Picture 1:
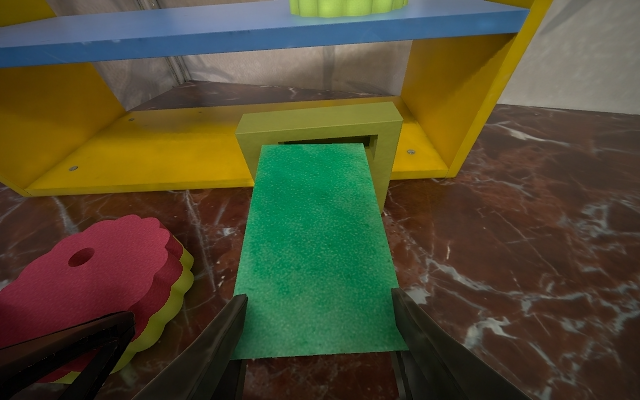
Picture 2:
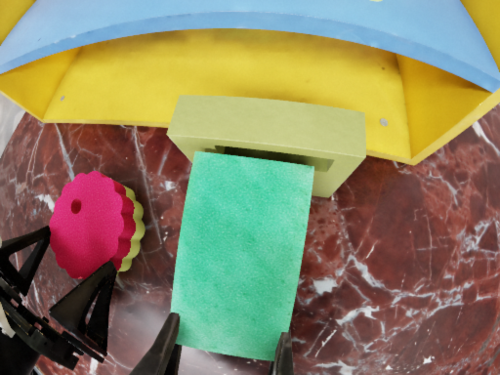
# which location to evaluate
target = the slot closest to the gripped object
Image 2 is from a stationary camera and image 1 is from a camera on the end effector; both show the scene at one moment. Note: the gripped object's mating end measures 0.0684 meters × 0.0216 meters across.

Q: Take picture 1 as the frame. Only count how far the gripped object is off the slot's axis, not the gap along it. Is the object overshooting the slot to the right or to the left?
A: left
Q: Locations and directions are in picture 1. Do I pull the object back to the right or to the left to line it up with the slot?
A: right
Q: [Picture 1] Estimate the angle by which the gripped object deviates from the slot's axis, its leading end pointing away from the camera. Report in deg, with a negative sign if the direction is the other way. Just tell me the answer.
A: -6
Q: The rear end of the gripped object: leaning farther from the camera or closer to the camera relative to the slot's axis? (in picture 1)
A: farther
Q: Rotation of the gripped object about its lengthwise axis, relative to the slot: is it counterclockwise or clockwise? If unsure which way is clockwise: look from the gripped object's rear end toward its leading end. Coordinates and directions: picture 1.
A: clockwise
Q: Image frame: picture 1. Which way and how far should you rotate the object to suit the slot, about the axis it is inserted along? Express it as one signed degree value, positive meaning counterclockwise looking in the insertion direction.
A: +4°
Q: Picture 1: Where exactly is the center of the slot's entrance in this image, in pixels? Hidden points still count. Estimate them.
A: (328, 151)
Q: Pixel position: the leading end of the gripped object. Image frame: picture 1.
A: (313, 155)
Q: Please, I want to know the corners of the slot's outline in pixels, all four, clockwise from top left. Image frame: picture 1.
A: (277, 141), (378, 133), (374, 160), (284, 167)
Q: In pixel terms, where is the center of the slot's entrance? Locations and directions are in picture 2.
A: (273, 158)
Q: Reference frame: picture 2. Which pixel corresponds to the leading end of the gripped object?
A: (254, 162)
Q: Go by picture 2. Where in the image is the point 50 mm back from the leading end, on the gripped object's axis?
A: (241, 246)
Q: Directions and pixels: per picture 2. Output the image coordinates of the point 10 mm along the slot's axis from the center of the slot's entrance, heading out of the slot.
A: (271, 174)
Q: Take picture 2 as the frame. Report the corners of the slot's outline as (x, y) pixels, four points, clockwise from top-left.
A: (213, 145), (335, 159), (327, 172), (222, 159)
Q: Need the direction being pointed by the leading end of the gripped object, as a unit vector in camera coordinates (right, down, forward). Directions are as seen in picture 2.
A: [0.15, -0.98, 0.14]
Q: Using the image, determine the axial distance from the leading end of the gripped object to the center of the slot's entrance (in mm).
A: 3.8 mm
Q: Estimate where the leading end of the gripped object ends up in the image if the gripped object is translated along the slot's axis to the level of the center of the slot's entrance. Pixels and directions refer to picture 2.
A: (255, 156)
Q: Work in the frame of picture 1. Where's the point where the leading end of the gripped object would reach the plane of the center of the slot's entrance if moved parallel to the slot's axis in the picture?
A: (313, 152)
